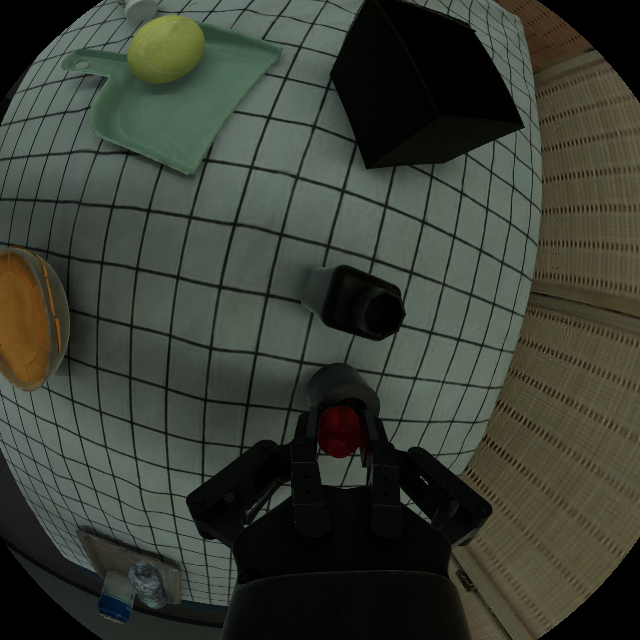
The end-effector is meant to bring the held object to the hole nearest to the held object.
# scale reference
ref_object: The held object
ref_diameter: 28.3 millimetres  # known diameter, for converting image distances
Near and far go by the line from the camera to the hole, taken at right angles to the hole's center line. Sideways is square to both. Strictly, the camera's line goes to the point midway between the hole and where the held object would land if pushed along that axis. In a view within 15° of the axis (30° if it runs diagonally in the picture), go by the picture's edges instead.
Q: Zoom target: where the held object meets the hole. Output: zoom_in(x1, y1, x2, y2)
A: zoom_in(270, 370, 390, 490)
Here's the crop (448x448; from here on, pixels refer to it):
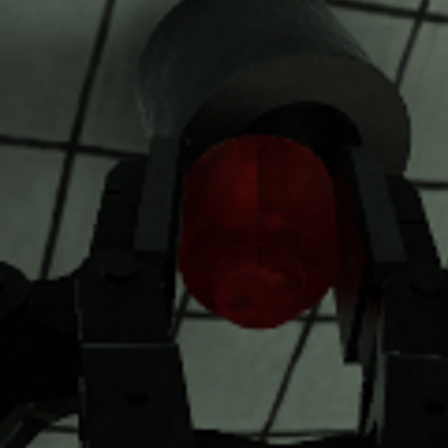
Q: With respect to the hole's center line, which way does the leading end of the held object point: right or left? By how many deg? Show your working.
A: Leading end at (257, 194)
30 mm back along its center line: (260, 301)
If it were straight, that would be at (304, 291)
The difference has a component of 43.6 px left
At about 6.14 px/mm, that's 43.6 / 6.14 = 7.1 mm
Its tail end leans asin(7.1 / 30) = 14° that way, so its leading end points right
=> Right, 14 degrees
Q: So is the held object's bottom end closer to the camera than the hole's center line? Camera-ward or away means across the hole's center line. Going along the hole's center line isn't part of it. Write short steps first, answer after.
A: Leading end at (257, 194), hole at (294, 165)
Gap along the axis ≈ 9.9 mm
Pushed straight in, it lands at (244, 167)
Its miss has a component of 21.4 px closer to the camera
Scale that way ≈ 4.01 px/mm
Offset = 21.4 / 4.01 = 5.3 mm
=> Yes
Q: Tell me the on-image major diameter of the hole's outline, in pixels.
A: 147 px
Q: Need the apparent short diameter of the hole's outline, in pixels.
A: 115 px
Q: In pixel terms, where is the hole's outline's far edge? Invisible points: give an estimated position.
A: (319, 215)
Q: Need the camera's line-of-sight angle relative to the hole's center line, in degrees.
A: 37 degrees
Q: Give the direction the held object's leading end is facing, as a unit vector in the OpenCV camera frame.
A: [0.04, -0.26, 0.96]
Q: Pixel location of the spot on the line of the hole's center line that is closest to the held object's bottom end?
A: (309, 192)
